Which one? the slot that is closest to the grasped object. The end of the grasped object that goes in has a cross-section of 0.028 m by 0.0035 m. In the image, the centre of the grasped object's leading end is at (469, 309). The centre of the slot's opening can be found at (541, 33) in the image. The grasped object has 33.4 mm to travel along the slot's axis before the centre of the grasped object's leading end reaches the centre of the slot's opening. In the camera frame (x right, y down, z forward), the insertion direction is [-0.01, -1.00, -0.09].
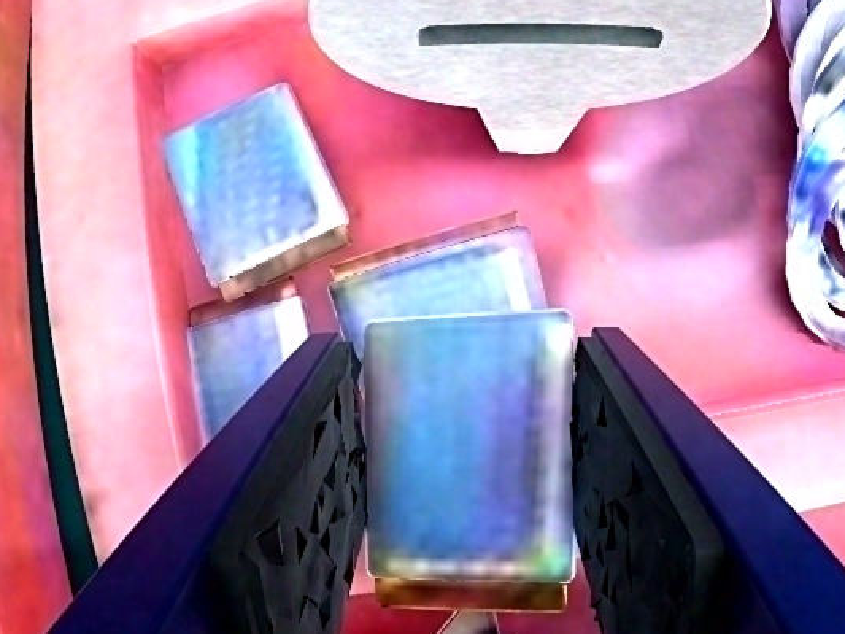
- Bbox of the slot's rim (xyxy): [418, 23, 663, 47]
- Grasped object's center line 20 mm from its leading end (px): (471, 462)
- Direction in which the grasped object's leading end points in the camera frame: [-0.01, -1.00, -0.09]
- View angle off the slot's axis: 63°
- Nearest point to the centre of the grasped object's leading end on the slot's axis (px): (548, 299)
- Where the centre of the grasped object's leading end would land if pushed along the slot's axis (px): (467, 72)
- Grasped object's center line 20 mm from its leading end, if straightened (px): (470, 462)

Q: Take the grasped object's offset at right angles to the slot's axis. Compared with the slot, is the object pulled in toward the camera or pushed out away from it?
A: Pushed out

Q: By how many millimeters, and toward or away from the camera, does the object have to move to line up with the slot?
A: 11.7 mm toward the camera.

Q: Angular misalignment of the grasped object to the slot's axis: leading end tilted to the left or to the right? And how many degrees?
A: 0°

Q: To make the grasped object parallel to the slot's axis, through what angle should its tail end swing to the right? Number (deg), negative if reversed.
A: 0

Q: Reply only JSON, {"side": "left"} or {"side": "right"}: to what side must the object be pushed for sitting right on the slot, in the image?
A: {"side": "right"}
